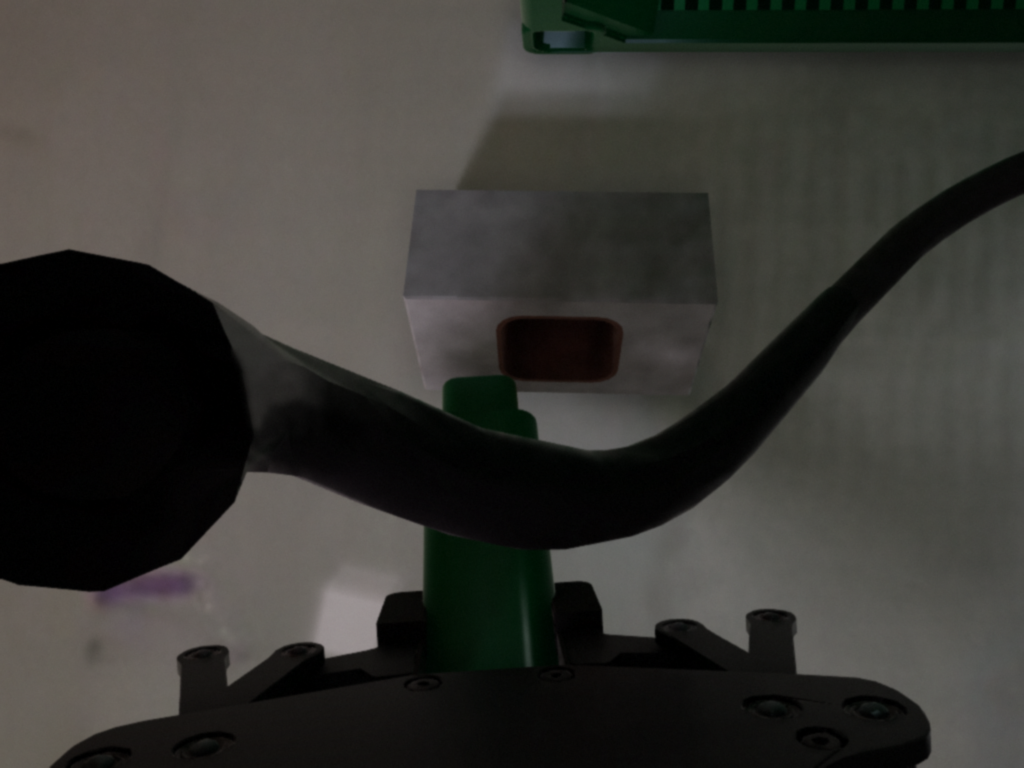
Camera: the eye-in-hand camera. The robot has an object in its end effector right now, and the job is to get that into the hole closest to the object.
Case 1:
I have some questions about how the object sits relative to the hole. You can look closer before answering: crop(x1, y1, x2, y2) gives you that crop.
crop(160, 158, 770, 768)
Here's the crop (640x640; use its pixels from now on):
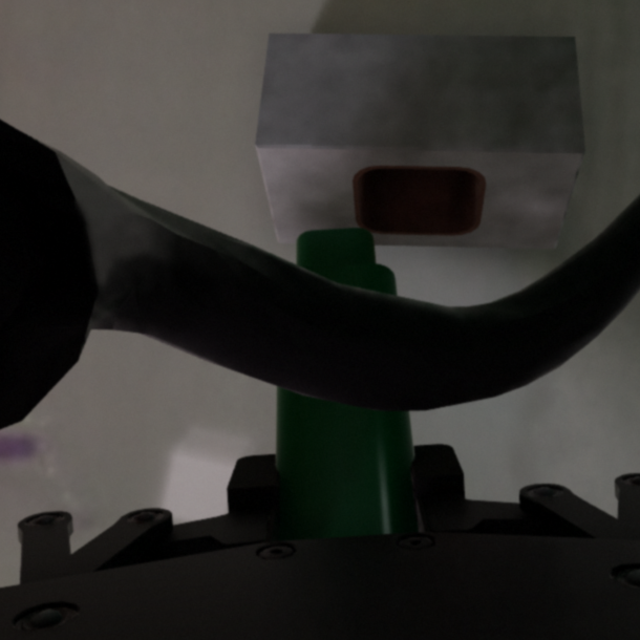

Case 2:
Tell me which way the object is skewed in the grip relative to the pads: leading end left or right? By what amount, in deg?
0°

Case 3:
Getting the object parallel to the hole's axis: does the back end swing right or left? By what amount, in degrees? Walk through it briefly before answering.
Leading end at (335,253)
50 mm back along its center line: (345,462)
If it were straight, that would be at (319,490)
The difference has a component of 27.0 px right
At about 5.57 px/mm, that's 27.0 / 5.57 = 4.8 mm
Its back end leans asin(4.8 / 50) = 6° that way, so its leading end points left
=> 6° left

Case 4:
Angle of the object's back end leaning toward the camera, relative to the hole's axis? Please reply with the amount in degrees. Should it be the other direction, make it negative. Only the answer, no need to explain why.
15

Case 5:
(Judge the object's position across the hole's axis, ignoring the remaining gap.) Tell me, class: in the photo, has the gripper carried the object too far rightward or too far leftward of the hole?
It has carried it too far leftward.

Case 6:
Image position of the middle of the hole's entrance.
(418,202)

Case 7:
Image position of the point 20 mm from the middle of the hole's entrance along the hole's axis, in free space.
(417,284)

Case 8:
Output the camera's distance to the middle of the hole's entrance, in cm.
20.3 cm

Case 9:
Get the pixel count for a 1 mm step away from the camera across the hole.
2.4

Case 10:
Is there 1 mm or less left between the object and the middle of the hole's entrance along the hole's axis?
no

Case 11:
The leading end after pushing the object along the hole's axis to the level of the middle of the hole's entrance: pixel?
(339,199)
